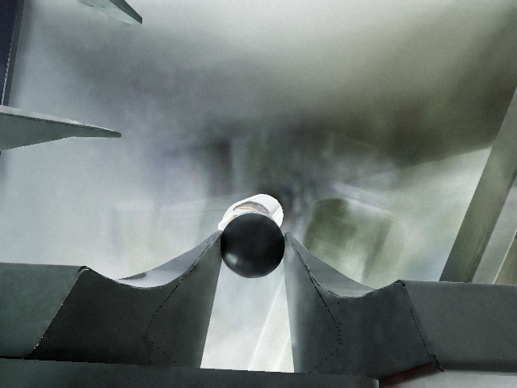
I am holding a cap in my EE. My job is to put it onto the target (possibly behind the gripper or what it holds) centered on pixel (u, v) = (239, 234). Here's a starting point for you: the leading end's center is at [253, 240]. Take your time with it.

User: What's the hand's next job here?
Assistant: Tilt the cap's rear end 10° to the left and 5° toward the bottom of the picture, pivoting on its leading end. Shift the cap 10.4 mm to the left and 1.8 mm toward the top of the picture. Then slide it straight on.

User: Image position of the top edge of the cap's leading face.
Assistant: [253, 210]

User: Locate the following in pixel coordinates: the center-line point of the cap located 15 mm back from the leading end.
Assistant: [252, 244]

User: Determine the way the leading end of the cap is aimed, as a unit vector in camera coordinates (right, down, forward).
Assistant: [0.01, 0.02, 1.00]

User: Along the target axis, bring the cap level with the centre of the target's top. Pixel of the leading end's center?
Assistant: [255, 238]

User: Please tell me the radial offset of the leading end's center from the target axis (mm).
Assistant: 10.6 mm
